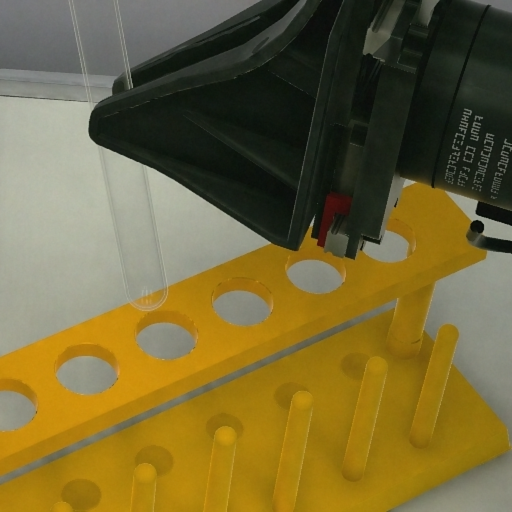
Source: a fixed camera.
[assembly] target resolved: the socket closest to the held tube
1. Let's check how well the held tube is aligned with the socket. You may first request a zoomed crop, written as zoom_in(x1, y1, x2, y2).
zoom_in(60, 190, 290, 420)
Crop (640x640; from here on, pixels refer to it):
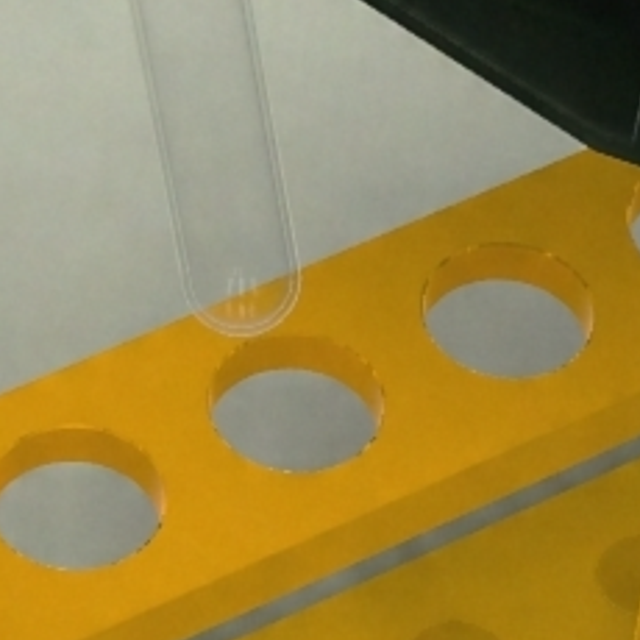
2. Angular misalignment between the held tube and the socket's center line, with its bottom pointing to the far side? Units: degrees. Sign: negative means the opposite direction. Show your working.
Bottom at (249, 323)
30 mm back along its center line: (214, 133)
If it were straight, that would be at (263, 166)
The difference has a component of 36.0 px to the far side
At about 6.14 px/mm, that's 36.0 / 6.14 = 5.9 mm
Its top leans asin(5.9 / 30) = 11° that way, so its bottom points to the near side
Final answer: -11
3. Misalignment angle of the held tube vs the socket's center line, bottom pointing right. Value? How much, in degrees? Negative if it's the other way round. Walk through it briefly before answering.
Bottom at (249, 323)
30 mm back along its center line: (214, 133)
If it were straight, that would be at (263, 166)
The difference has a component of 51.9 px left
At about 8.2 px/mm, that's 51.9 / 8.2 = 6.3 mm
Its top leans asin(6.3 / 30) = 12° that way, so its bottom points right
Final answer: 12
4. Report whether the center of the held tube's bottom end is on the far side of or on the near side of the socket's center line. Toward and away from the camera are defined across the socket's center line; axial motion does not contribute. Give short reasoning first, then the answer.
Bottom at (249, 323), socket at (296, 401)
Gap along the axis ≈ 9.8 mm
Pushed straight in, it lands at (245, 372)
Its miss has a component of 24.0 px to the far side
Scale that way ≈ 6.13 px/mm
Offset = 24.0 / 6.13 = 3.9 mm
Final answer: far side
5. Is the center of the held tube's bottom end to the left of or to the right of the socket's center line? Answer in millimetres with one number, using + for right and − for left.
-6.7
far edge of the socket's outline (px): (302, 333)
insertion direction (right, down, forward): [-0.10, 0.65, 0.75]
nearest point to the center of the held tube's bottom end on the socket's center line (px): (301, 352)
